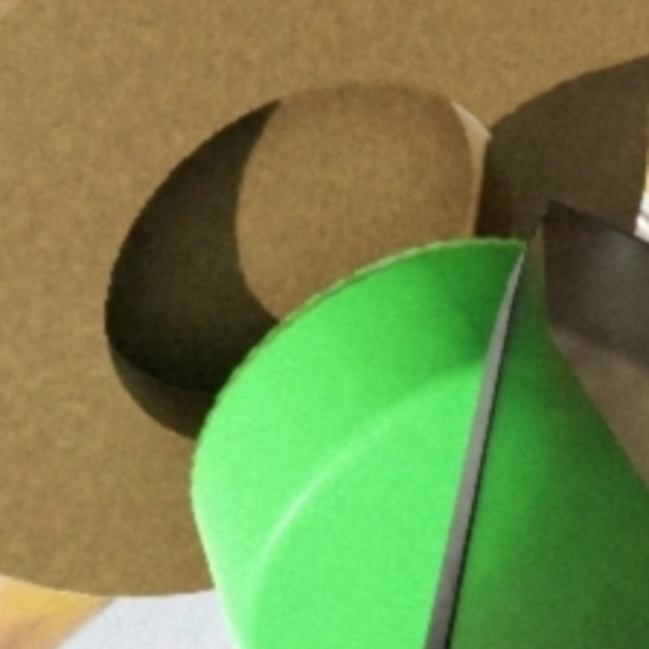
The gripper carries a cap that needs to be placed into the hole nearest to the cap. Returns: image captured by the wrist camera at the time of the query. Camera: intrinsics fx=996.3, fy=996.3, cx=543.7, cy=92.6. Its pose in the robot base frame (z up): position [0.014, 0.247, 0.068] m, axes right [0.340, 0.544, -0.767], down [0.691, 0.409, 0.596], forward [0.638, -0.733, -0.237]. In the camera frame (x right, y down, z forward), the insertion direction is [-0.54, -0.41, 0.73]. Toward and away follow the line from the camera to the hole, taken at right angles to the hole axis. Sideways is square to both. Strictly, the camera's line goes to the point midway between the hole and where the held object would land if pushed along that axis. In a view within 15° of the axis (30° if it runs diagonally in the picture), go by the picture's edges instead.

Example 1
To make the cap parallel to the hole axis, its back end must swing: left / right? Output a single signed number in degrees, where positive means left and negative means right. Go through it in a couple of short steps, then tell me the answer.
Leading end at [421, 423]
10 mm back along its center line: [477, 528]
If it were straight, that would be at [489, 520]
The difference has a component of 14.7 px left
At about 15.62 px/mm, that's 14.7 / 15.62 = 0.9 mm
Its back end leans asin(0.9 / 10) = 5° that way, so its leading end points right
So: -5

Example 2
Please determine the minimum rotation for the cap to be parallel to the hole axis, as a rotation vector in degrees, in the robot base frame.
[-5, 0, -1]

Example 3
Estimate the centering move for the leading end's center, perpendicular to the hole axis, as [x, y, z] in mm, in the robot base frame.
[-5.1, 0.0, -1.2]

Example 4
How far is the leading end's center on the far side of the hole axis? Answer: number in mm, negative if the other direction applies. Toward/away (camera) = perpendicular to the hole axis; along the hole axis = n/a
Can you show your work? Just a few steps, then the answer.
Leading end at [421, 423], hole at [331, 274]
Gap along the axis ≈ 13.7 mm
Pushed straight in, it lands at [348, 317]
Its miss has a component of 45.4 px away from the camera
Scale that way ≈ 8.8 px/mm
Offset = 45.4 / 8.8 = 5.2 mm
So: 5.2

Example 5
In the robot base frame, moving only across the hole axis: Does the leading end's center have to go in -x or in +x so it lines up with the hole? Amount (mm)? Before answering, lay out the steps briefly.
Move right ≈ 0.9 mm, along [0.06, 0.00, -1.00]
Move away from the camera ≈ -5.2 mm, along [1.00, 0.00, 0.06]
x: 0.9 × 0.06 + -5.2 × 1.0 = -5.1 mm
So: -x, 5.1 mm

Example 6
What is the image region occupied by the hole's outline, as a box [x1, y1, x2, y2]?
[106, 80, 512, 448]

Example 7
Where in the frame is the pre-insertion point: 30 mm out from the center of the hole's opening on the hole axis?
[526, 547]

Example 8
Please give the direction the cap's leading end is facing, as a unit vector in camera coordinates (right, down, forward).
[-0.47, -0.46, 0.76]

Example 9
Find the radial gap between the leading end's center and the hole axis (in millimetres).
5.2 mm
